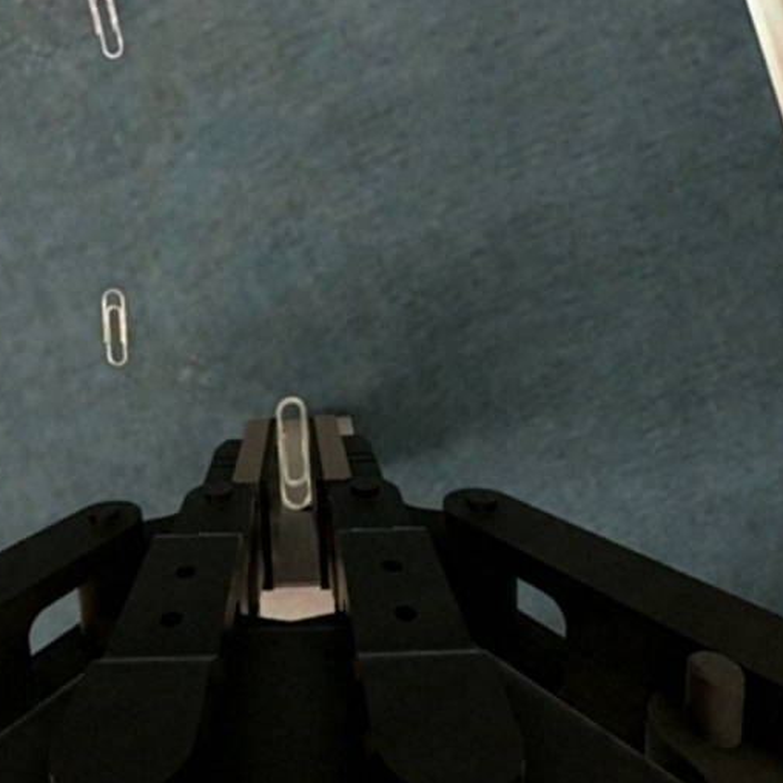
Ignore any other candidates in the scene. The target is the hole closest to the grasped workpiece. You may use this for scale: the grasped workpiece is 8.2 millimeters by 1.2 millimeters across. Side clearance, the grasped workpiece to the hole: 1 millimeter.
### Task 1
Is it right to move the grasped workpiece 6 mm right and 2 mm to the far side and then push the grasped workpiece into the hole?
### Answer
No. Swing the grasped workpiece's rear end 5° to the far side, pivoting on its leading end. Turn it 17° clockwise, as seen from its rear end. Then make that move, and slide it straight in.

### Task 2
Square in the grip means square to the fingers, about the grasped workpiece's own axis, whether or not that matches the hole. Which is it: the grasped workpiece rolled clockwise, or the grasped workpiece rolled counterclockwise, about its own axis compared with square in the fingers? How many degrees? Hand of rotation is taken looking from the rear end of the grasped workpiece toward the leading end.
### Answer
16° counterclockwise
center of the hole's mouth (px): (322, 507)
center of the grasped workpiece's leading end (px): (297, 508)
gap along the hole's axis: 1 mm
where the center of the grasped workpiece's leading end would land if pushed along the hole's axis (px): (298, 513)
